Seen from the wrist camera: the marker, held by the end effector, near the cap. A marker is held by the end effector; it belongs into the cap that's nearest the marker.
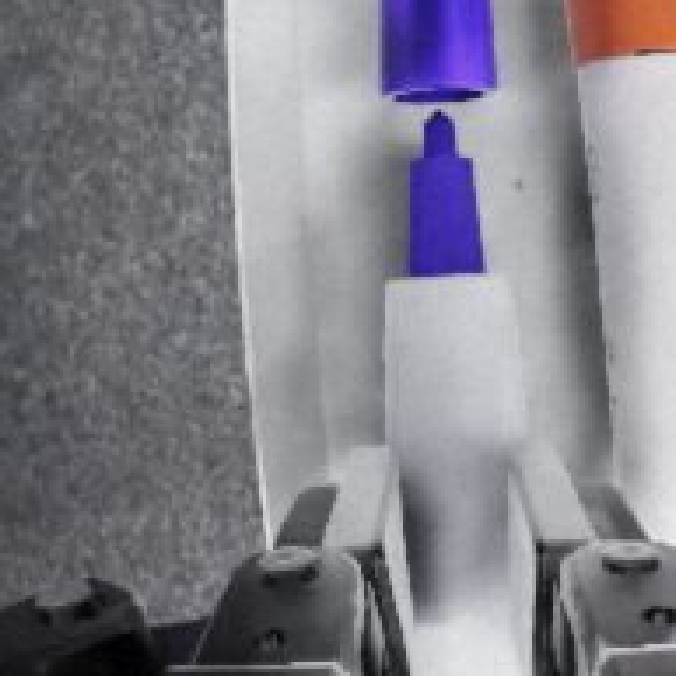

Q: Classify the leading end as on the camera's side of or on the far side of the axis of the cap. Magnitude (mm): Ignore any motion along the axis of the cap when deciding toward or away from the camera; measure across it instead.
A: Hard to tell from this view: somewhere between 5.0 mm to the camera's side and 8.0 mm to the far side. A closer look or another angle would help.

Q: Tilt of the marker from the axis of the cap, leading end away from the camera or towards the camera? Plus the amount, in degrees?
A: Away, 6°

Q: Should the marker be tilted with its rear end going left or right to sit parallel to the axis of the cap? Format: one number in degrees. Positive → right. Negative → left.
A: 0
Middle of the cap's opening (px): [438, 96]
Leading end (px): [438, 108]
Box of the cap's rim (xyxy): [392, 88, 485, 103]
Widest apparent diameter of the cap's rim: 93 px
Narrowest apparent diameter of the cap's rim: 14 px
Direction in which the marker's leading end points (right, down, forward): [-0.06, -0.99, -0.10]
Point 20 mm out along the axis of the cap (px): [446, 250]
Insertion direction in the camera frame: [-0.05, -0.98, -0.20]
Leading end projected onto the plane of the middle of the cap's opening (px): [437, 96]
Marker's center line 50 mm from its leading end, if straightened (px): [459, 488]
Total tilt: 6°
